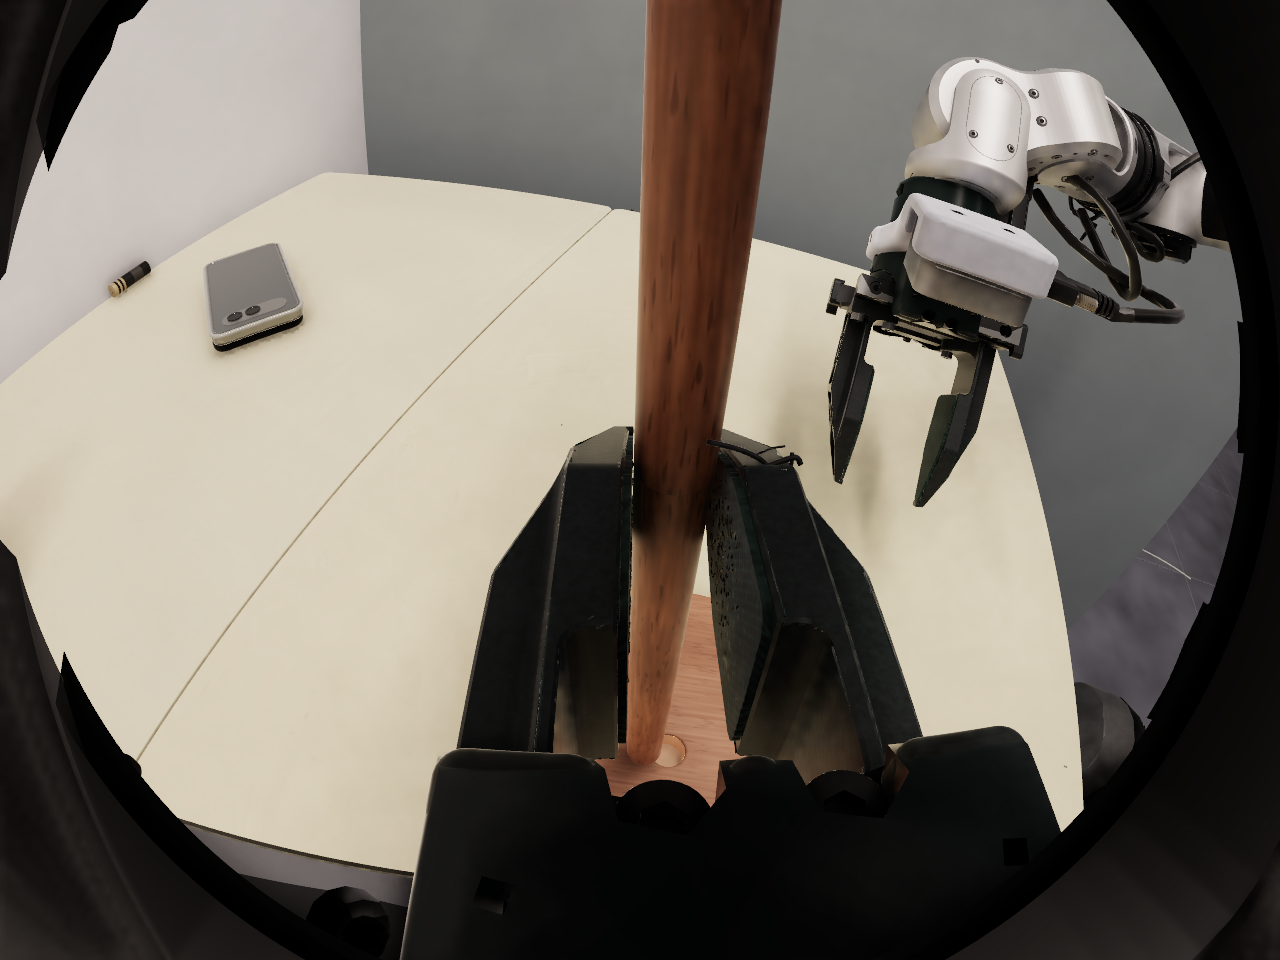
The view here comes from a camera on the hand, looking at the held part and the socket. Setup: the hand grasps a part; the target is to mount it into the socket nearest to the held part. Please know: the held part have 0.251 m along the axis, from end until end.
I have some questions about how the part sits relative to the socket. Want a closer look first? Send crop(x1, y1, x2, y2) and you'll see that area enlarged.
crop(560, 660, 710, 810)
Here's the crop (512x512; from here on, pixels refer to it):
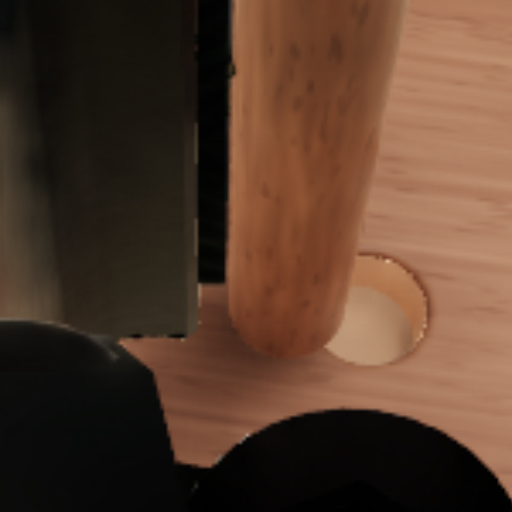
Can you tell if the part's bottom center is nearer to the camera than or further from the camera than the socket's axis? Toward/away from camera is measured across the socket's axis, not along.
Nearer
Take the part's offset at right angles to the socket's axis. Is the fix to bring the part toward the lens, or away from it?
Away from the lens, 4.2 mm.
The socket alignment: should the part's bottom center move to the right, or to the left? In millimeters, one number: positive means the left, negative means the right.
-8.1
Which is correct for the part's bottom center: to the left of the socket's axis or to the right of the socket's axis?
Left
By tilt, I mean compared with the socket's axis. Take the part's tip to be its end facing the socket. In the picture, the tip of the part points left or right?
right
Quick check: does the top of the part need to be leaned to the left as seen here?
No.
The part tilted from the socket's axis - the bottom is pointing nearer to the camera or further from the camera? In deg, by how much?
Further, 6.2°
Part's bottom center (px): (287, 305)
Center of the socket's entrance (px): (369, 307)
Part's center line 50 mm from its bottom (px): (305, 148)
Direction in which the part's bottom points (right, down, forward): [-0.02, 0.64, 0.76]
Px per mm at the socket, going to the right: 9.4
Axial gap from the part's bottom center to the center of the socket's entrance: 3.2 mm
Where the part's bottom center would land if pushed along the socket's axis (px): (283, 315)
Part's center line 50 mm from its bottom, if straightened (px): (353, 102)
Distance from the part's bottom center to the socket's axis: 9.1 mm
